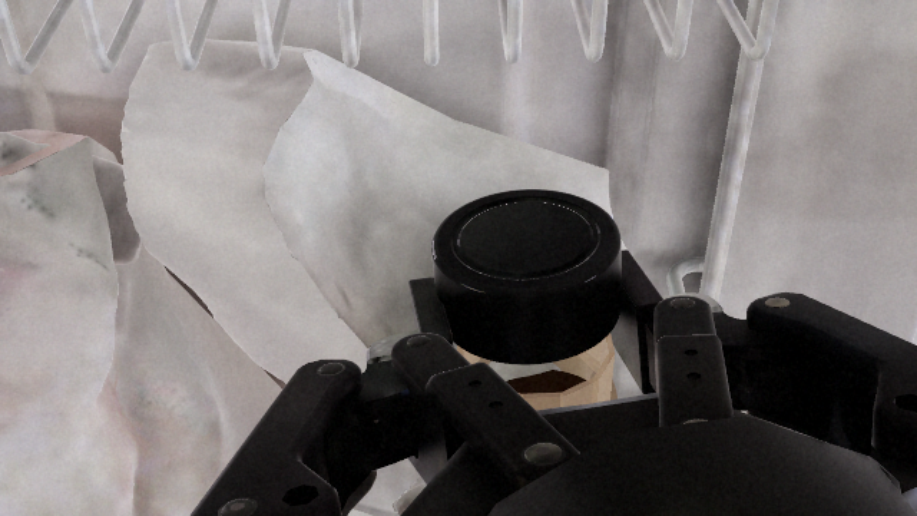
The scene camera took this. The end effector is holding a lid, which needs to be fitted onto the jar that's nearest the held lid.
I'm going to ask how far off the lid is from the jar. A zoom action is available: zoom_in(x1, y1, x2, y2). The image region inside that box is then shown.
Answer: zoom_in(430, 200, 700, 470)
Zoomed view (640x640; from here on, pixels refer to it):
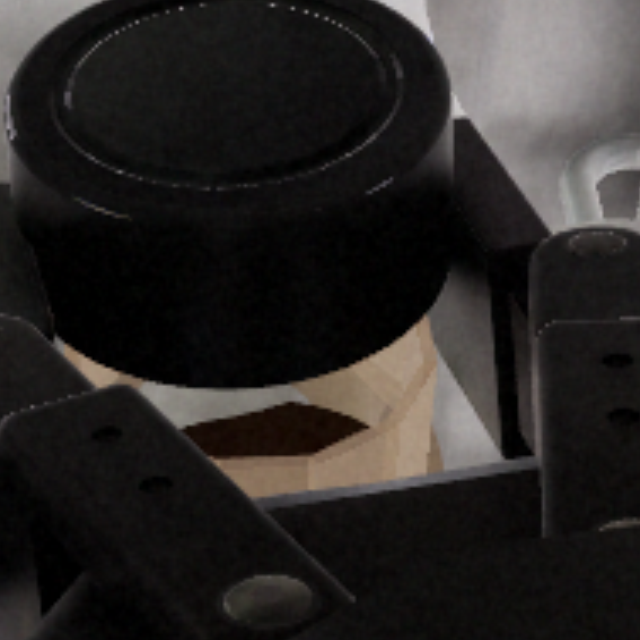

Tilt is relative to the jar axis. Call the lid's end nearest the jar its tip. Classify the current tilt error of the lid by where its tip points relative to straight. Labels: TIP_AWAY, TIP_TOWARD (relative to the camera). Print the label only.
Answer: TIP_TOWARD

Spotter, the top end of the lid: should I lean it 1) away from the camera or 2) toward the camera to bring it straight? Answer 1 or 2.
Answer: 2
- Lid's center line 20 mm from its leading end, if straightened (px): (241, 92)
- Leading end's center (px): (234, 250)

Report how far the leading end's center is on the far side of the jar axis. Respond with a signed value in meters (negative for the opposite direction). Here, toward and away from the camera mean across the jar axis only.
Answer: 0.0068

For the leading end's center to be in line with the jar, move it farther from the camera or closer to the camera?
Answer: Closer
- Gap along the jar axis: 0.0052 m
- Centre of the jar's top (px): (249, 334)

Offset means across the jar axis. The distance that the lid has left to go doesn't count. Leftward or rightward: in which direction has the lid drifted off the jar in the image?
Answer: Leftward
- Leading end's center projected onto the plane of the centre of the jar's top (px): (232, 289)
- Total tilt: 5 degrees
